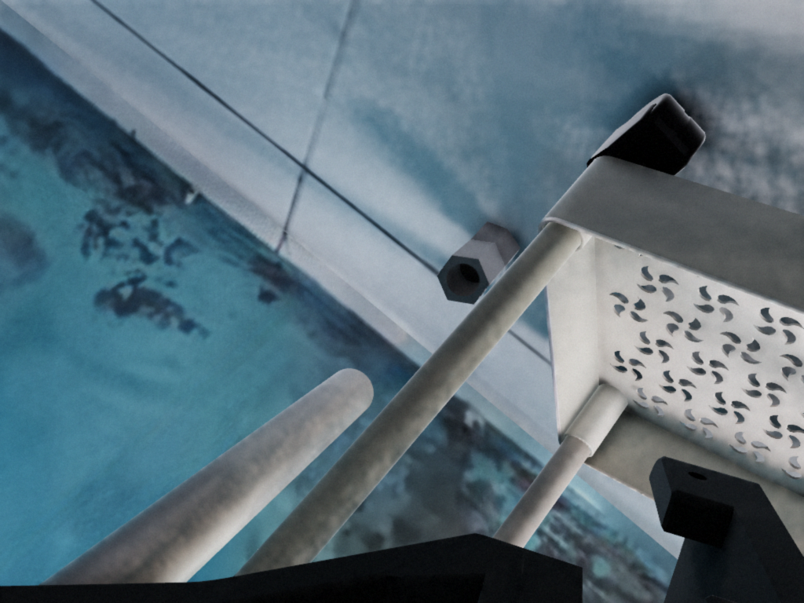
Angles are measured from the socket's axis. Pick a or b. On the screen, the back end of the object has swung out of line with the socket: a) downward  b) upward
b
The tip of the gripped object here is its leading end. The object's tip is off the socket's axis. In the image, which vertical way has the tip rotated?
Down
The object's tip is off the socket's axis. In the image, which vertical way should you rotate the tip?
Up
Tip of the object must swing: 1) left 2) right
2
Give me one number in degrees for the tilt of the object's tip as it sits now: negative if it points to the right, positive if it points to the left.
+3°
